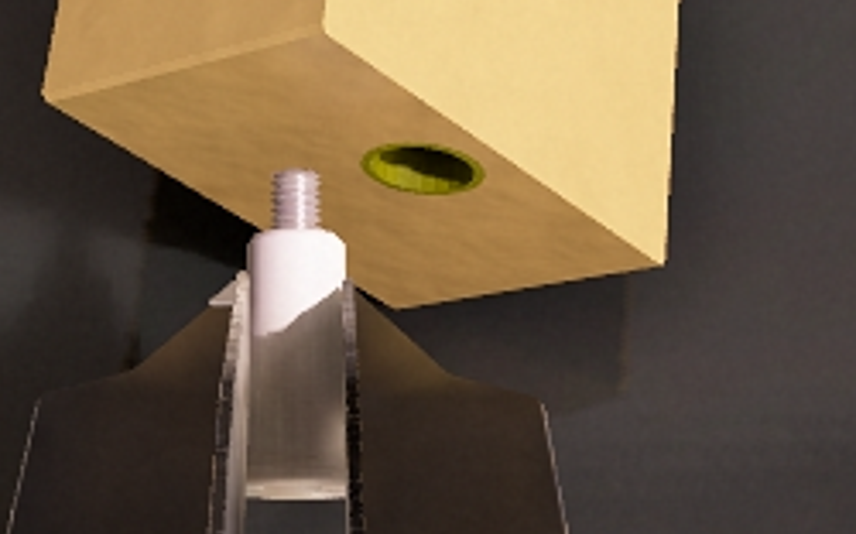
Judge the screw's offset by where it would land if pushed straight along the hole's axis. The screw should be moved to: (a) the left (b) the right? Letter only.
b
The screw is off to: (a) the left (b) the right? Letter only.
a
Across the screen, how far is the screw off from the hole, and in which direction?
9.5 mm to the left
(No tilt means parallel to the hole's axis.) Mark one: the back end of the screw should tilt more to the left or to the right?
left
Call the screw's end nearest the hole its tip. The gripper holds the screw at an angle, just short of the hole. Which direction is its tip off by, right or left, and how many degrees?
Left, 7 degrees
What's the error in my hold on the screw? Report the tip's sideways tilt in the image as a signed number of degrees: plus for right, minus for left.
-7°
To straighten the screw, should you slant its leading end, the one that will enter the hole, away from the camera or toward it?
away
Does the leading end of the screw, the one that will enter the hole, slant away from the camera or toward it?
toward
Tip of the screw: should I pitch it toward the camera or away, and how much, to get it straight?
Away, 11°
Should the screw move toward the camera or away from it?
away
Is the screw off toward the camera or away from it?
toward
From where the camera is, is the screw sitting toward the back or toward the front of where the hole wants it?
front
